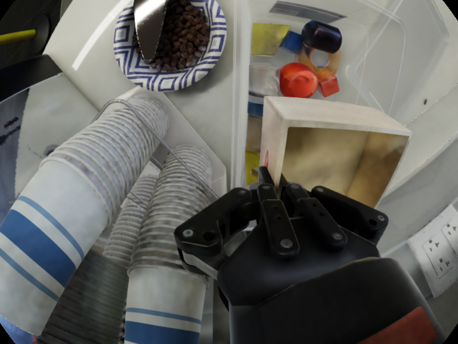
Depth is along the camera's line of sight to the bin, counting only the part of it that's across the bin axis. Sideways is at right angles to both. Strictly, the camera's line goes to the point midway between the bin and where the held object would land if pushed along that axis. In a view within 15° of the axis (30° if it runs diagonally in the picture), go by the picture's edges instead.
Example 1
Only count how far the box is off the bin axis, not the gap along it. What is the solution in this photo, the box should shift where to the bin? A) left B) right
B
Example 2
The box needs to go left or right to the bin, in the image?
Right
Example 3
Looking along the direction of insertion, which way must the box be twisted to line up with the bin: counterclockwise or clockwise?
clockwise
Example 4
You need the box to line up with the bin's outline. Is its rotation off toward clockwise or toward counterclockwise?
It's off toward counterclockwise.
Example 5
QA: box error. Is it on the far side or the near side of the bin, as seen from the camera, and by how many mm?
Far side, 8.5 mm
